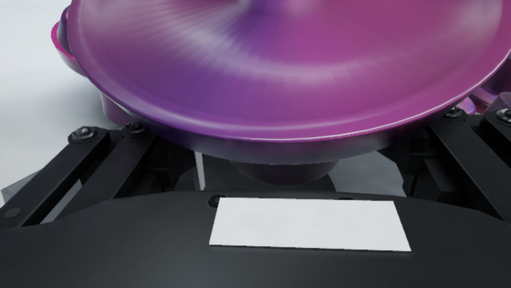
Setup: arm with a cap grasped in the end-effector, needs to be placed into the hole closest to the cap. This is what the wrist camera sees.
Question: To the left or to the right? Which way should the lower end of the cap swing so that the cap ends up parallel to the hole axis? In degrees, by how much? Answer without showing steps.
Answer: Left, 12°

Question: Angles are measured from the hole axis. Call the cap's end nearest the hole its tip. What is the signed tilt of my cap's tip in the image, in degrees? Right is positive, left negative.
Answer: 12°

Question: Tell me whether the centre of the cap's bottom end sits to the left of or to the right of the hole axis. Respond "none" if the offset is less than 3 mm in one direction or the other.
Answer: none

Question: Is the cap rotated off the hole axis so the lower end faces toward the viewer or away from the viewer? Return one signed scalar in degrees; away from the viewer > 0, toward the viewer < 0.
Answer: 18

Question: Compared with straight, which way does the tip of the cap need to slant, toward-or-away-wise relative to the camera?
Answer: Toward the camera

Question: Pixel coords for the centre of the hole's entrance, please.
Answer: (267, 181)

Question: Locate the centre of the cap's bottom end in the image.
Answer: (284, 132)

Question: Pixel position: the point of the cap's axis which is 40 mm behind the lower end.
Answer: (283, 5)

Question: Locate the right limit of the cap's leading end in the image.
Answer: (348, 144)

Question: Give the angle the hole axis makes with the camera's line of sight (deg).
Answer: 48°

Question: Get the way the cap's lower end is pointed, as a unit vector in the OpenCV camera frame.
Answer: [0.07, 0.61, 0.79]

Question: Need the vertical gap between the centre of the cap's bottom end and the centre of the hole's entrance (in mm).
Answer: 19 mm

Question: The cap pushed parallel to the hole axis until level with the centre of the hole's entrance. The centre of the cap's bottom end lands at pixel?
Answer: (268, 180)
